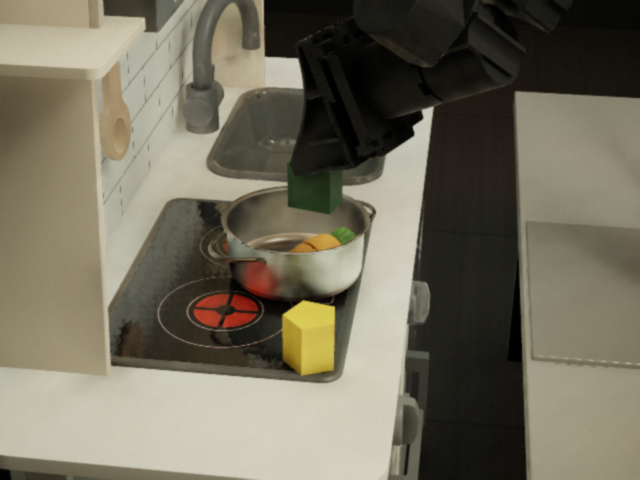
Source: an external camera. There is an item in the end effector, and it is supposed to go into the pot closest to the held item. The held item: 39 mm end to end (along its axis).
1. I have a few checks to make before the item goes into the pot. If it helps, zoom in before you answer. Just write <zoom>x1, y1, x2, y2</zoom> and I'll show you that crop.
<zoom>150, 50, 440, 340</zoom>
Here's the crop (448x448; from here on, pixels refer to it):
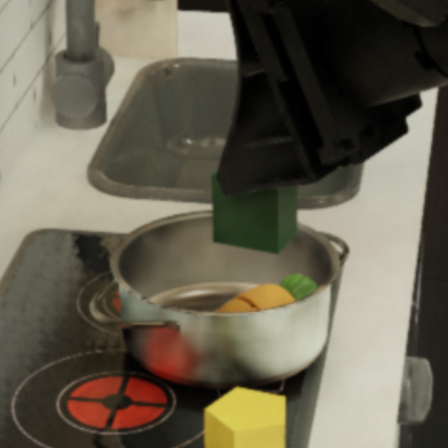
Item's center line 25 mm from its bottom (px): (255, 194)
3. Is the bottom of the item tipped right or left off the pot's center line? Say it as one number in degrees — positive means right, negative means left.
+1
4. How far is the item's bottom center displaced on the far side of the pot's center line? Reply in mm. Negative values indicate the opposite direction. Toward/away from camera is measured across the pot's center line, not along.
-7.4
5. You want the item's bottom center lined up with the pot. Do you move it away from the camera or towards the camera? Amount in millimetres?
Away, 7.4 mm
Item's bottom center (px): (255, 237)
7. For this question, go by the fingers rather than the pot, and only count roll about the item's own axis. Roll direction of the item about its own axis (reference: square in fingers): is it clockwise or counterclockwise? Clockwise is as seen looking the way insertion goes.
Counterclockwise
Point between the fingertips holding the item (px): (234, 175)
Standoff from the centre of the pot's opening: 16.5 mm
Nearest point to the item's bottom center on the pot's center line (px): (225, 231)
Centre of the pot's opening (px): (225, 258)
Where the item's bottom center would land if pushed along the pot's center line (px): (255, 265)
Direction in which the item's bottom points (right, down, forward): [0.01, 0.88, 0.47]
